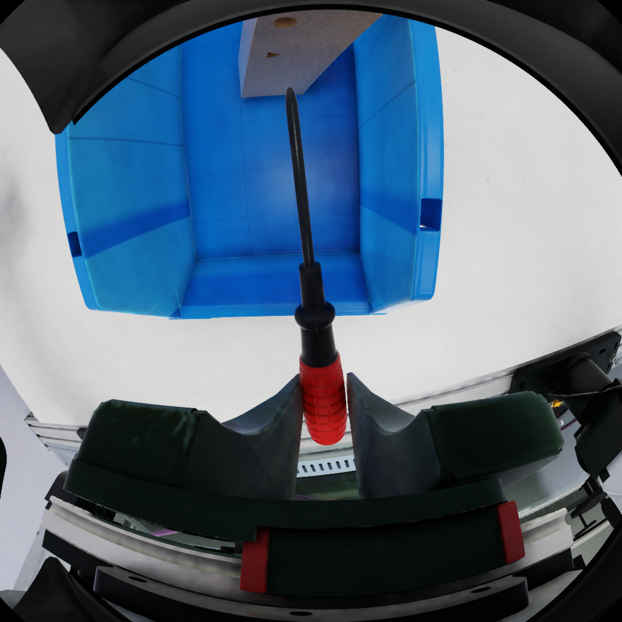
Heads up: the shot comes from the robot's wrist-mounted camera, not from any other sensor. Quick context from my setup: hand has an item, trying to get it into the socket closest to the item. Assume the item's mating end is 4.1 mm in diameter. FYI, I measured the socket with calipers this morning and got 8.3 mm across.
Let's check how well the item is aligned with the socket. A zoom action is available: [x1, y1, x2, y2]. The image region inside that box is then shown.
[190, 0, 370, 180]
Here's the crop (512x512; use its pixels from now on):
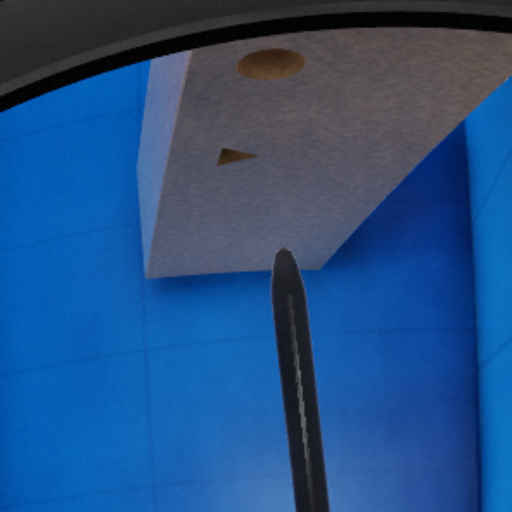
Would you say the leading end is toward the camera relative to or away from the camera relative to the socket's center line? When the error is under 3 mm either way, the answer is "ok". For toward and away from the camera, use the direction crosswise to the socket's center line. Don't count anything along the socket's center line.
ok
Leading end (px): (283, 249)
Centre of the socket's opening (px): (270, 64)
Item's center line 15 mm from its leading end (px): (296, 365)
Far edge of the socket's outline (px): (272, 79)
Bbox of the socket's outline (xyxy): [236, 48, 305, 79]
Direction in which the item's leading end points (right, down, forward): [-0.10, -0.87, -0.48]
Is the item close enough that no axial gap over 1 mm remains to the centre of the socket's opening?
No
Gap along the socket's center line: 27.3 mm
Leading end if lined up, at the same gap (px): (287, 248)
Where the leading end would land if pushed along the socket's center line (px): (266, 64)
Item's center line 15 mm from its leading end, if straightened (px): (293, 364)
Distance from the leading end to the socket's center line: 0.6 mm
